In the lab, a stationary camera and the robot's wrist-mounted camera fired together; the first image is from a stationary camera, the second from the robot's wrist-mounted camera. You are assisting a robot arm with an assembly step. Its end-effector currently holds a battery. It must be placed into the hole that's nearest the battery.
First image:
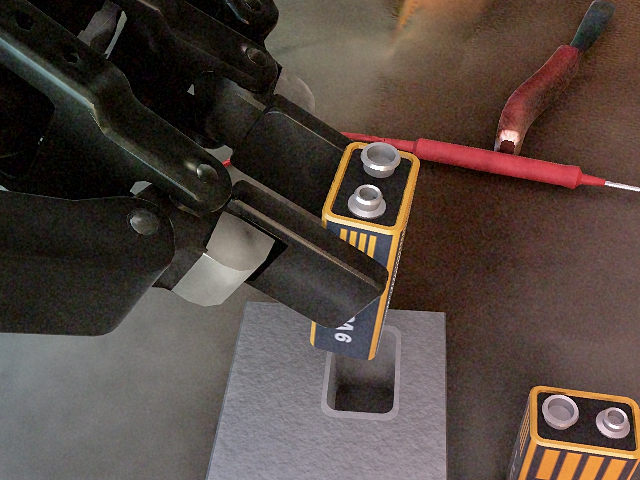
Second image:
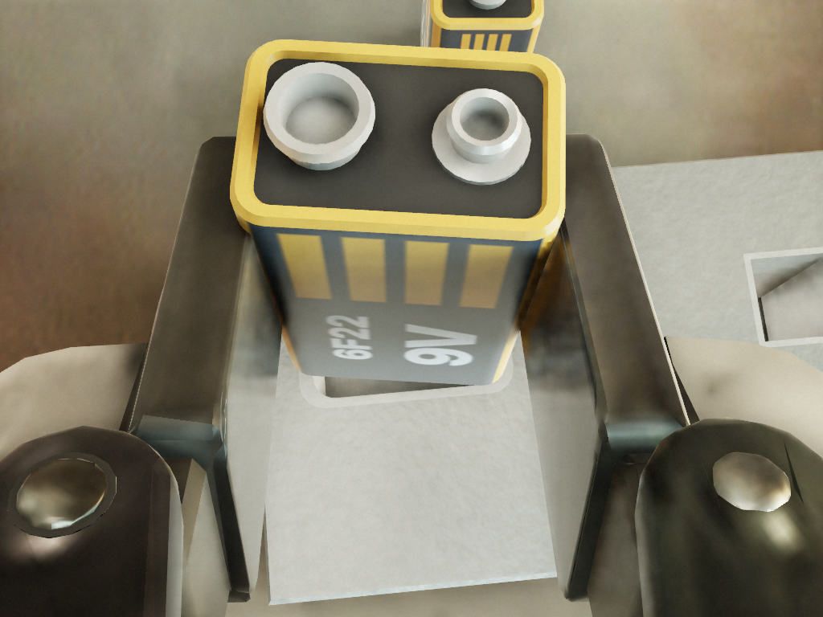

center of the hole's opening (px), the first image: [362, 368]
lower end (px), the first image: [352, 315]
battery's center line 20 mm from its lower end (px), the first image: [360, 262]
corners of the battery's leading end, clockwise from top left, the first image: [332, 270], [394, 285], [374, 364], [306, 347]
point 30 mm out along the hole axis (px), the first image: [362, 298]
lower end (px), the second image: [400, 316]
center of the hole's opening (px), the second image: [402, 331]
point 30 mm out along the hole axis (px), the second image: [405, 278]
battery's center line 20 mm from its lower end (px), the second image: [400, 253]
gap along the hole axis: 22.4 mm
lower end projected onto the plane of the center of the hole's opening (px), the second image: [399, 349]
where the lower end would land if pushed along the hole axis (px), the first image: [353, 366]
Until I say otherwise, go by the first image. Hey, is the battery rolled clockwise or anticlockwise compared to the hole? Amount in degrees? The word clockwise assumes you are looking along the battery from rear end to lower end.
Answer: 9° clockwise
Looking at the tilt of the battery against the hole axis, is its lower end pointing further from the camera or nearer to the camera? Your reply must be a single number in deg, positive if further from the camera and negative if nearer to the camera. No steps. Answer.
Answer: 1
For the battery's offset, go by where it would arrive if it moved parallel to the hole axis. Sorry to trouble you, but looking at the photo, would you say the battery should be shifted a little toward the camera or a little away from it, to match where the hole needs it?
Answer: toward
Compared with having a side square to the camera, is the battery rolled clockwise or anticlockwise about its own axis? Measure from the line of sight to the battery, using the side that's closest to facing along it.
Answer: clockwise
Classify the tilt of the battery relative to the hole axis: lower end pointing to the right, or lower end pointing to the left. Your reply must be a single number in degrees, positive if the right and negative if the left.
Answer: -6
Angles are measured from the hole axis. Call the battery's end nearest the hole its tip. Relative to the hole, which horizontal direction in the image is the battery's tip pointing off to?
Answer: Left
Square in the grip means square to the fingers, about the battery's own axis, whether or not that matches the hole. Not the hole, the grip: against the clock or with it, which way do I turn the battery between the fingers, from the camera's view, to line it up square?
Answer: against
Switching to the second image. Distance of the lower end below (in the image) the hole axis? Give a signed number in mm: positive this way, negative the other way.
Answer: 2.7
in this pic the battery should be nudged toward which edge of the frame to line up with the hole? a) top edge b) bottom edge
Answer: a
